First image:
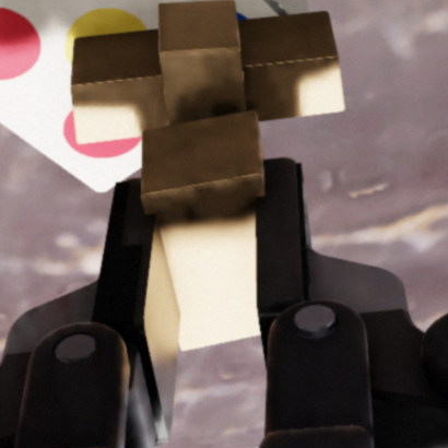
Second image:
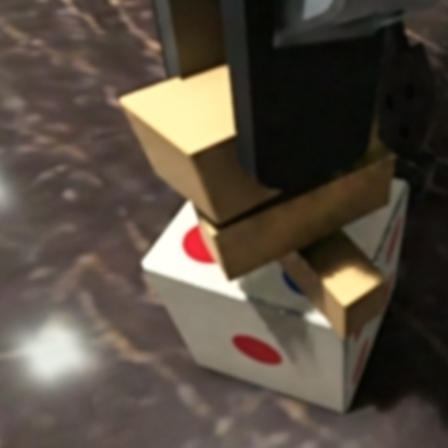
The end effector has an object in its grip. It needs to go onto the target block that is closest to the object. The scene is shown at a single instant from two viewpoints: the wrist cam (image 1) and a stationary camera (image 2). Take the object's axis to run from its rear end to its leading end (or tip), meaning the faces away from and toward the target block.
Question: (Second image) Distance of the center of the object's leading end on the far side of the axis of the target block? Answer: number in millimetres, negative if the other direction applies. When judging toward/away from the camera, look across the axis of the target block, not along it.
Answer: -2.0
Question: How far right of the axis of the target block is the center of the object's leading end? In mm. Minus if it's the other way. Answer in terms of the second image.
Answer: -4.4
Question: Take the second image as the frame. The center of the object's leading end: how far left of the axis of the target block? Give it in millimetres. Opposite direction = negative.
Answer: +4.4
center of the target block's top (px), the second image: (298, 171)
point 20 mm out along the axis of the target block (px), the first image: (218, 239)
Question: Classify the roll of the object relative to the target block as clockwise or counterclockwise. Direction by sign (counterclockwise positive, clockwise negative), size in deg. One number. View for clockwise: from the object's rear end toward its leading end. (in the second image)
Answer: +4
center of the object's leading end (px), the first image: (215, 201)
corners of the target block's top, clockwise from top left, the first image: (156, 53), (242, 45), (261, 246), (185, 254)
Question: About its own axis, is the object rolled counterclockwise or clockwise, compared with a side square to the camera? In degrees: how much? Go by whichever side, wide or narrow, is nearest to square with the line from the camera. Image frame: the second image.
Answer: counterclockwise, 25°
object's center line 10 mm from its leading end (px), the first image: (217, 246)
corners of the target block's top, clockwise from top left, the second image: (181, 191), (363, 123), (399, 155), (213, 235)
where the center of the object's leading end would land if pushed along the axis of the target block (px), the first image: (214, 178)
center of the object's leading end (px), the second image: (273, 156)
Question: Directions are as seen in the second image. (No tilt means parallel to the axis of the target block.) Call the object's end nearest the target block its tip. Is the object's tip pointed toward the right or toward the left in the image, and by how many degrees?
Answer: Toward the right, 3°
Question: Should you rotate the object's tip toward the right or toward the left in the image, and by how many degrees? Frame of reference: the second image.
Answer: Toward the left, 3°
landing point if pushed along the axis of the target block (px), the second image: (276, 180)
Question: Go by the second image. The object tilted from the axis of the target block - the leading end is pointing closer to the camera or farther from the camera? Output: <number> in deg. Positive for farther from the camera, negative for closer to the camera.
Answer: 0
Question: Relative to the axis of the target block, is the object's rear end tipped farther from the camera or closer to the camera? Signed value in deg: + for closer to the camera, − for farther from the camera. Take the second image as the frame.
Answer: 0
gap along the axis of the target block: 5.8 mm
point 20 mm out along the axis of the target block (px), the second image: (289, 78)
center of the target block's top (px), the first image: (212, 156)
